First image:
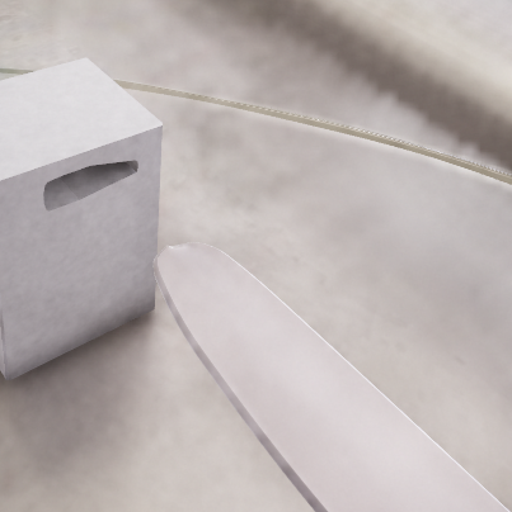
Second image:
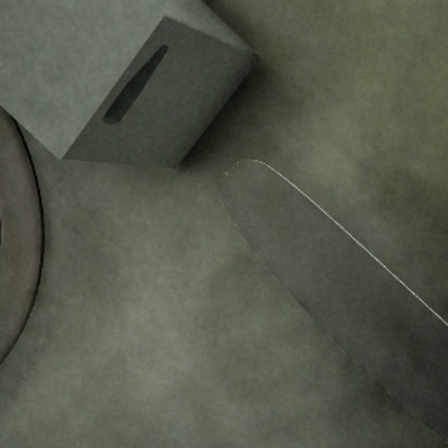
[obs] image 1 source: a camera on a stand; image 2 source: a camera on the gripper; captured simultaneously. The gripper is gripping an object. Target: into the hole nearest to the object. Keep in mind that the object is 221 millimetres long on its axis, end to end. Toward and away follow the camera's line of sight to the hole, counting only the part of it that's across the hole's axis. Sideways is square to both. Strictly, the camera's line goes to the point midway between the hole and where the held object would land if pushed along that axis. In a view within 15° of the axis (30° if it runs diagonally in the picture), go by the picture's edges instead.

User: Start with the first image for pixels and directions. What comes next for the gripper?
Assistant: It's lined up and straight, so slide it straight in.
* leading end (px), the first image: (168, 246)
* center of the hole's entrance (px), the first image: (92, 180)
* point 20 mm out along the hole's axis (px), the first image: (151, 242)
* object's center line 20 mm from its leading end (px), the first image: (246, 324)
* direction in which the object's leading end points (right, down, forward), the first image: [-0.61, -0.43, 0.67]
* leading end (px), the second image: (224, 170)
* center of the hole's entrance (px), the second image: (136, 85)
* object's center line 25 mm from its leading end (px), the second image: (319, 257)
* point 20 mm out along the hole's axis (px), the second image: (211, 156)
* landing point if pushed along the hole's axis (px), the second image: (131, 82)
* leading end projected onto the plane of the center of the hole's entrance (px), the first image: (94, 169)
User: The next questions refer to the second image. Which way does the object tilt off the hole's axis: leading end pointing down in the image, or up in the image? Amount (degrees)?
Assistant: 0.8 degrees down
